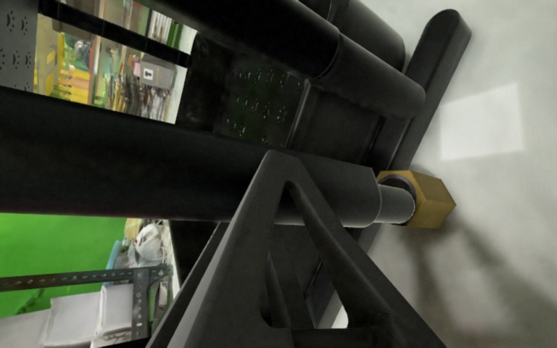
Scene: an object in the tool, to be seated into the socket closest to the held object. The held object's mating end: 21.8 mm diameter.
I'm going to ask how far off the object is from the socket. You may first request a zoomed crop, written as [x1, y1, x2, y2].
[300, 110, 470, 280]
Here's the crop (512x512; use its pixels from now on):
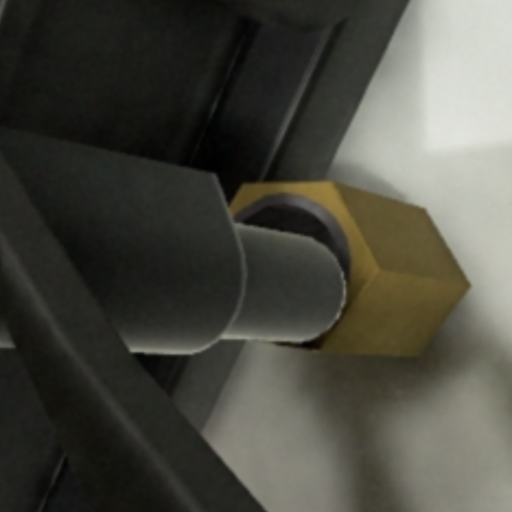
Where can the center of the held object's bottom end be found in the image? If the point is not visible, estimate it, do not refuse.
(295, 288)
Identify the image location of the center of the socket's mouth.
(278, 262)
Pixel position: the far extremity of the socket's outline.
(226, 255)
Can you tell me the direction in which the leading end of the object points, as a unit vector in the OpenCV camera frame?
[0.86, 0.14, 0.48]
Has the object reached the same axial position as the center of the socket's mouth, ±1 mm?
no
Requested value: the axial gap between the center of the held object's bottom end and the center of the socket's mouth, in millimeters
9
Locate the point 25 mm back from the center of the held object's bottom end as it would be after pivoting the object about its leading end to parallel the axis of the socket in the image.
(220, 278)
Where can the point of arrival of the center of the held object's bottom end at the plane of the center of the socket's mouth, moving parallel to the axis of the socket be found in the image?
(318, 291)
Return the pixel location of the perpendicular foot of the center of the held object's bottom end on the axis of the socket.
(255, 258)
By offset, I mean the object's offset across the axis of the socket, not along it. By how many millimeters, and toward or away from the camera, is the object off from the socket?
10 mm toward the camera.
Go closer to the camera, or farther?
Farther.
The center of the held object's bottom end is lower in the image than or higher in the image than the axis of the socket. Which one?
lower
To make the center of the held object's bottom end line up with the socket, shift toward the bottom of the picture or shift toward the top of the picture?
up
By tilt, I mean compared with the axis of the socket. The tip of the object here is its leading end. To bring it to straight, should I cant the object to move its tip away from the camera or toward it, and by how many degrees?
Tip away from the camera, 4°
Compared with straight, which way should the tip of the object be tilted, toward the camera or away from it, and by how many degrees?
Away from the camera, 4°
